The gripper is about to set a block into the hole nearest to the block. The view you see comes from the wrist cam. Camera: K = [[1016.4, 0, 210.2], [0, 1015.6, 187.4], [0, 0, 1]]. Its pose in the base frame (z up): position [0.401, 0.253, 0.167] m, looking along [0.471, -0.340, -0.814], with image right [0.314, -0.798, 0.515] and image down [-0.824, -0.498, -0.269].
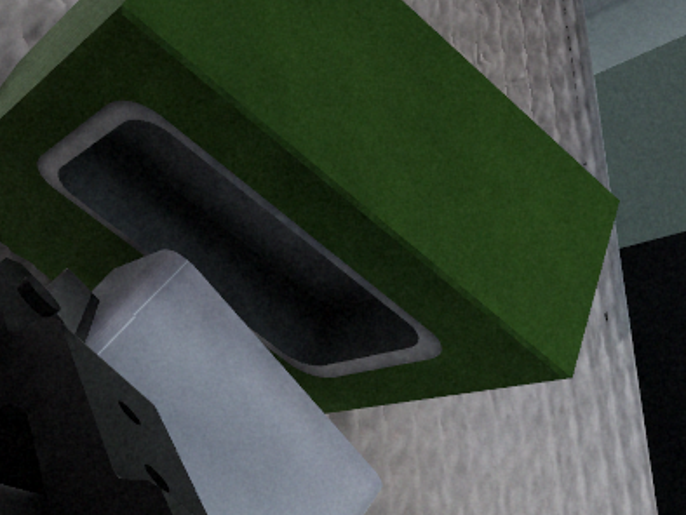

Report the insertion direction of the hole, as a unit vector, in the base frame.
[0.99, -0.12, 0.00]
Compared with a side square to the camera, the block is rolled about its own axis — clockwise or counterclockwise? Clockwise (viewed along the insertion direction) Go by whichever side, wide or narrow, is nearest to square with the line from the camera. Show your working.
Across its leading end, its midline runs from (136, 259) to (341, 488)
Square to the camera, that would run from (121, 274) to (367, 484)
So it's rolled about 20° clockwise
So: Clockwise
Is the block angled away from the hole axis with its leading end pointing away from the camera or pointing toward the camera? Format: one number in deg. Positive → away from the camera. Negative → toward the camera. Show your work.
If it were straight, the block would be seen about 68° from end-on
It's seen about 67° from end-on
Its tail end leans 68 - 67 = 1° toward the camera, so its leading end points away from the camera
So: 1
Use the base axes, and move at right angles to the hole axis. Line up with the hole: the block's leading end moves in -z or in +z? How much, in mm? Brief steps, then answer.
Move right ≈ -8.8 mm, along [-0.11, -0.90, 0.41]
Move away from the camera ≈ -17.4 mm, along [-0.05, -0.41, -0.91]
z: -8.8 × 0.41 + -17.4 × -0.91 = 12.2 mm
So: +z, 12.2 mm
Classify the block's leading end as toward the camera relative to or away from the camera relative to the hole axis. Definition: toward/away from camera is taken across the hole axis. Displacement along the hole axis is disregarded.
Away
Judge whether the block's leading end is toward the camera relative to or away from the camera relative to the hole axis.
Away
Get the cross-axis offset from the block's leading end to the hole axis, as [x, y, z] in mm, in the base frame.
[1.8, 15.1, 12.2]
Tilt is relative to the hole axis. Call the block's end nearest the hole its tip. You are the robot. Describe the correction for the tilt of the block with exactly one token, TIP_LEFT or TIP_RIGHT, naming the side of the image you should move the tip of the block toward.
TIP_LEFT
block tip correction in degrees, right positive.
-14
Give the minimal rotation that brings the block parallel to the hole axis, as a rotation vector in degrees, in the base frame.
[1, 5, 13]
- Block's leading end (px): (241, 377)
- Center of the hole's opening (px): (234, 257)
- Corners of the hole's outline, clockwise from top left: (47, 176), (140, 109), (433, 342), (305, 369)
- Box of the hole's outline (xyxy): [47, 109, 433, 369]
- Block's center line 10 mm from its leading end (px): (202, 425)
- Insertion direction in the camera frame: [0.41, -0.76, 0.51]
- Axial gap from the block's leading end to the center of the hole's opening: 9.1 mm
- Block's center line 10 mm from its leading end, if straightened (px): (215, 434)
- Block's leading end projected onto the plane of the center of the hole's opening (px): (264, 328)
